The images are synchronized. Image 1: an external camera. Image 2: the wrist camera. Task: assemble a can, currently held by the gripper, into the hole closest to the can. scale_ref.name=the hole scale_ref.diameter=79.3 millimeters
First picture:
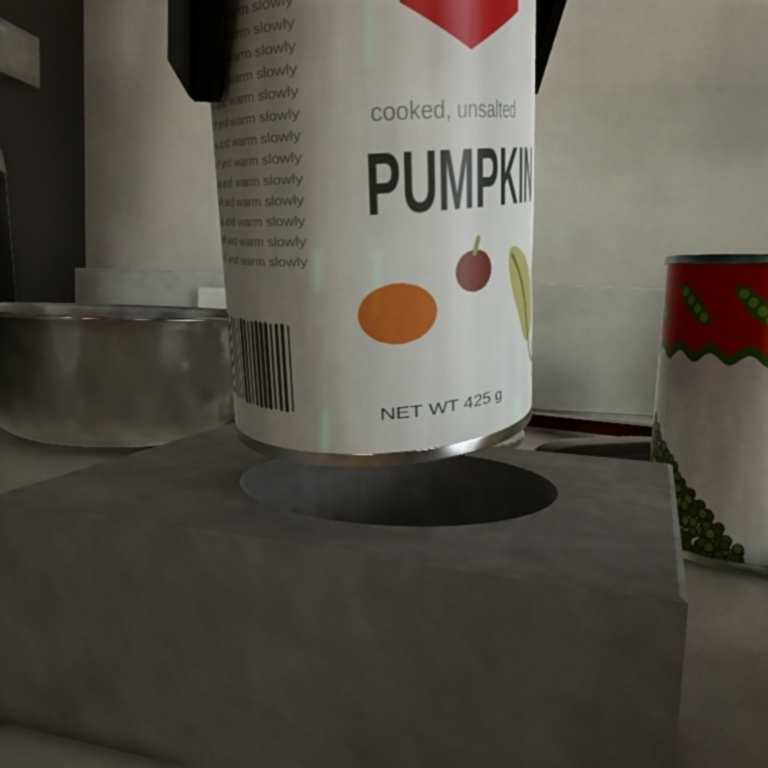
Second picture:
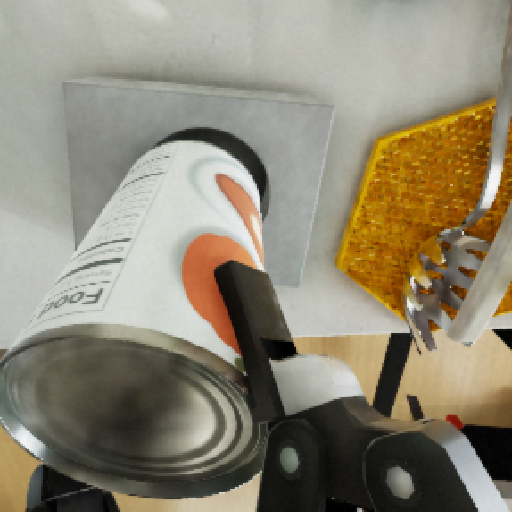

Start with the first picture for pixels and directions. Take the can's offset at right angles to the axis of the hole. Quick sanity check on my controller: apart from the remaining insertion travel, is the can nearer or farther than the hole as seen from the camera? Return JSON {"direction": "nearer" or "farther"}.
{"direction": "farther"}
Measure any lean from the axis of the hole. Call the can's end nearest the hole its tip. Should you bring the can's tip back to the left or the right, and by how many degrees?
The left, 4°
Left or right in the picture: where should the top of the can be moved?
Right
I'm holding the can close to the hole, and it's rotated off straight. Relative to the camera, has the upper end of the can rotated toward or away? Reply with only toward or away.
toward
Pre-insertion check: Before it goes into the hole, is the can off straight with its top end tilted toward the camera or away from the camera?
Its top end is tilted 7° toward the camera.
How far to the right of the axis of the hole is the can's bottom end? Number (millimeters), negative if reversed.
-4
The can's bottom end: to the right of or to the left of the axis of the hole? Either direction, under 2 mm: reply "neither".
left
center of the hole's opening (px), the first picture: [398, 480]
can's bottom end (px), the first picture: [383, 418]
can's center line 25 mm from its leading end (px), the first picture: [379, 320]
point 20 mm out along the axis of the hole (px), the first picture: [401, 401]
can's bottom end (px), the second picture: [191, 204]
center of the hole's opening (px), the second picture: [202, 196]
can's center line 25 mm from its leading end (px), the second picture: [184, 232]
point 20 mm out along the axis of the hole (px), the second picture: [199, 210]
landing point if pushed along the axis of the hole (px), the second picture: [194, 194]
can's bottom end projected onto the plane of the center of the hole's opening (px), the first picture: [381, 477]
